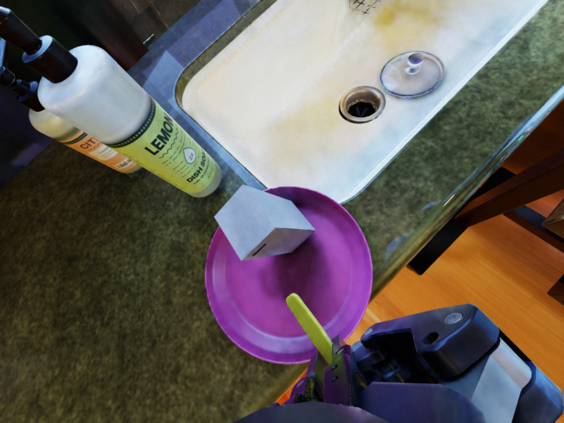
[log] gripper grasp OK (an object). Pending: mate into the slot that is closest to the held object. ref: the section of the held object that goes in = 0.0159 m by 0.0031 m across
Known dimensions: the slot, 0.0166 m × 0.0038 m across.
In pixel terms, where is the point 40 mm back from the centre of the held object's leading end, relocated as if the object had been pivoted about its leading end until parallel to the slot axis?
(324, 348)

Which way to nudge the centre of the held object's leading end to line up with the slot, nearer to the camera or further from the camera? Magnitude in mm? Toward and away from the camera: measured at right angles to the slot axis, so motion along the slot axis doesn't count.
Can't tell exactly from this view: somewhere between 1.0 mm nearer and 11.0 mm further. I'd look again from closer, or from another side.

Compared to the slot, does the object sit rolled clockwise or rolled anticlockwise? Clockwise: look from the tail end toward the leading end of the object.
Anticlockwise

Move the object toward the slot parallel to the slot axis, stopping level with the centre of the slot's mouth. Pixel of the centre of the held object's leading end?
(258, 249)

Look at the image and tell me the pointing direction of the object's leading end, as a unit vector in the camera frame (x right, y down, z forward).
[-0.59, -0.74, 0.31]

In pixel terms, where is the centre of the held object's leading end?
(289, 295)

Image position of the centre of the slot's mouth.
(259, 250)

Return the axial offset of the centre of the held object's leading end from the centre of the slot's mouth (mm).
42.3 mm

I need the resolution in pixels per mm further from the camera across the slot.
0.4

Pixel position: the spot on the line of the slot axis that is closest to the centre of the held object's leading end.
(289, 295)

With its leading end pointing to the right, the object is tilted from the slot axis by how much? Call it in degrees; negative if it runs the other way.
-1

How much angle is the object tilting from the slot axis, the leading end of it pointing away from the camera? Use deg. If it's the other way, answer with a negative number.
-4
